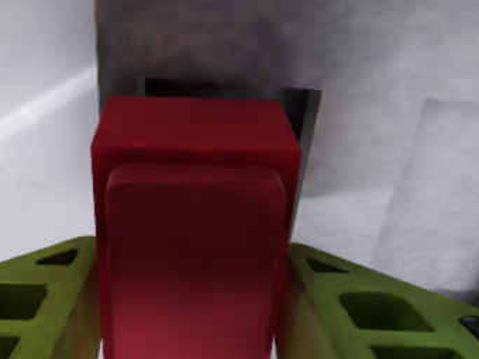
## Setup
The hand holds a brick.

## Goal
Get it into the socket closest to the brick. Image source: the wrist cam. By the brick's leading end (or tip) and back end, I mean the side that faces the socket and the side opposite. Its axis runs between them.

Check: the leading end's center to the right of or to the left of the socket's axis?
Left
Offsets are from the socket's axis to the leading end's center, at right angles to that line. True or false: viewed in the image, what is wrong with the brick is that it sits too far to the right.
False
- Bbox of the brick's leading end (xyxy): [107, 95, 279, 341]
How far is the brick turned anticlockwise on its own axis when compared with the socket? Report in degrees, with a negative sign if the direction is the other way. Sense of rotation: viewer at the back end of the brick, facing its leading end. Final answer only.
1
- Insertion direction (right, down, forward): [0.08, -0.49, 0.87]
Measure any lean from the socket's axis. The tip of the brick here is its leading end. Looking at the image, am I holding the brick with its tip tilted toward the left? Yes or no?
Yes
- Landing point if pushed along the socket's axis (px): (190,206)
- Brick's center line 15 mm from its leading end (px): (188,287)
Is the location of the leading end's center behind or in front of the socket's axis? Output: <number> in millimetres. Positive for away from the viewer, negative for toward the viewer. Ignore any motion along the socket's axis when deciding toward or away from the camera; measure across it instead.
-2.3
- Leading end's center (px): (187,234)
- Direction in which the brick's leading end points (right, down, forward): [0.00, -0.43, 0.90]
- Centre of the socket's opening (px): (215,216)
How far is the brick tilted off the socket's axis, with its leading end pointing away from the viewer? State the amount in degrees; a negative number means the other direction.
4
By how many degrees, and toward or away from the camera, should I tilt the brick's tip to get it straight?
4 degrees, toward the camera.
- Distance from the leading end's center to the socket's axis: 6.3 mm
